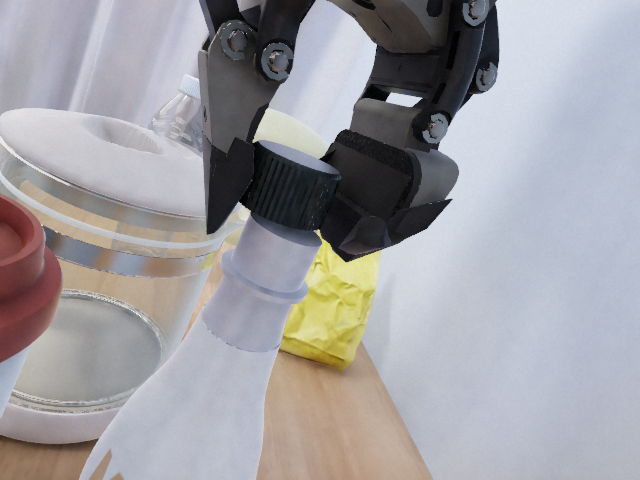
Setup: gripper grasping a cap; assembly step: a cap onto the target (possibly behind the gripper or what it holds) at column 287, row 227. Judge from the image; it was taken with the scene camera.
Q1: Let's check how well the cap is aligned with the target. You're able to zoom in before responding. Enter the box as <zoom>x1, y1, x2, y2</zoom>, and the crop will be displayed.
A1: <zoom>190, 110, 360, 280</zoom>
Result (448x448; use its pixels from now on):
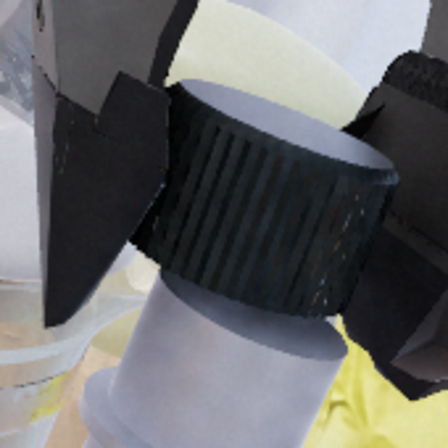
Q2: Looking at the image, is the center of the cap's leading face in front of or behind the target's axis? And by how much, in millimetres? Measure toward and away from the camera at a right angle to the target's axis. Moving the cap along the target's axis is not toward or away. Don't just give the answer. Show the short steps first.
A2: Bottom at (235, 263), target at (255, 308)
Gap along the axis ≈ 2.8 mm
Pushed straight on, it lands at (227, 282)
Its miss has a component of 12.1 px away from the viewer
Scale that way ≈ 2.13 px/mm
Offset = 12.1 / 2.13 = 5.7 mm
So: Behind, 5.7 mm
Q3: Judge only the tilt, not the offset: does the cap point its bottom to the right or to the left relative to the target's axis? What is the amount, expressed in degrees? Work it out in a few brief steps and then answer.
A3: Bottom at (235, 263)
10 mm back along its center line: (262, 192)
If it were straight, that would be at (266, 194)
The difference has a component of 4.1 px to the left
At about 7.86 px/mm, that's 4.1 / 7.86 = 0.5 mm
Its top leans asin(0.5 / 10) = 3° that way, so its bottom points to the right
So: Right, 3°
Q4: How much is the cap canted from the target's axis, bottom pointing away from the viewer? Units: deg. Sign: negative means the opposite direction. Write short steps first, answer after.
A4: Bottom at (235, 263)
10 mm back along its center line: (262, 192)
If it were straight, that would be at (266, 194)
The difference has a component of 0.3 px toward the viewer
At about 1.46 px/mm, that's 0.3 / 1.46 = 0.2 mm
Its top leans asin(0.2 / 10) = 1° that way, so its bottom points away from the viewer
So: 1
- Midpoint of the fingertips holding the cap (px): (212, 341)
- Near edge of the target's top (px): (244, 338)
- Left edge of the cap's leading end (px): (122, 218)
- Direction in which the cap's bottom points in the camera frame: [-0.37, 0.88, 0.30]
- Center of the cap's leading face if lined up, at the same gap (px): (264, 288)
